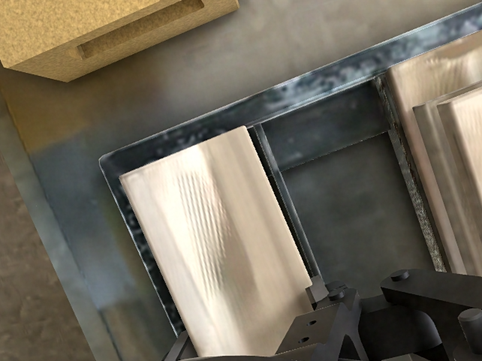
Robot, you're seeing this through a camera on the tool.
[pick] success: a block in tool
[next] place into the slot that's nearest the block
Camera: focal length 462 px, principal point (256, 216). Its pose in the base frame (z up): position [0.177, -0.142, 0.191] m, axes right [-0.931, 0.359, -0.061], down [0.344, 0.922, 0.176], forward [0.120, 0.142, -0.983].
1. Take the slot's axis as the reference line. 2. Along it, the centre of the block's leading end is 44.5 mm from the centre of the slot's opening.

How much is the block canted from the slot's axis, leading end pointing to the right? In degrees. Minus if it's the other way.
-1
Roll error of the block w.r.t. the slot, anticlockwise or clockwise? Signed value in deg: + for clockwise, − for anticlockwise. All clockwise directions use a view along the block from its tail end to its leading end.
15
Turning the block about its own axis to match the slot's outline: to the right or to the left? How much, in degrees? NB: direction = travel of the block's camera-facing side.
Left, 15°
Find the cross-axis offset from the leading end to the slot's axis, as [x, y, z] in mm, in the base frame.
[-0.8, 0.0, -0.1]
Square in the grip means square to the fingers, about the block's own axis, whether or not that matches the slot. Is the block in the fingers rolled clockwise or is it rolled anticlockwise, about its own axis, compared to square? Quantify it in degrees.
Clockwise, 10°
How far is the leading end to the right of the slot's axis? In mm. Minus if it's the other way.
-1
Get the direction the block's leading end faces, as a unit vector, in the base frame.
[0.04, -1.00, -0.08]
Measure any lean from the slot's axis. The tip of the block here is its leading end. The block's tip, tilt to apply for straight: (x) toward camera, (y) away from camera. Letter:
x
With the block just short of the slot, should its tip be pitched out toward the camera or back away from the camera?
Out toward the camera
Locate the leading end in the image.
(183, 152)
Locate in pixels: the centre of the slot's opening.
(135, 29)
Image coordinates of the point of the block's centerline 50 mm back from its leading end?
(238, 280)
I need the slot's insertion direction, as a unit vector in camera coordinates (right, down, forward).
[-0.36, -0.92, -0.14]
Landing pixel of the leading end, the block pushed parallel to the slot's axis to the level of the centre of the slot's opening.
(133, 30)
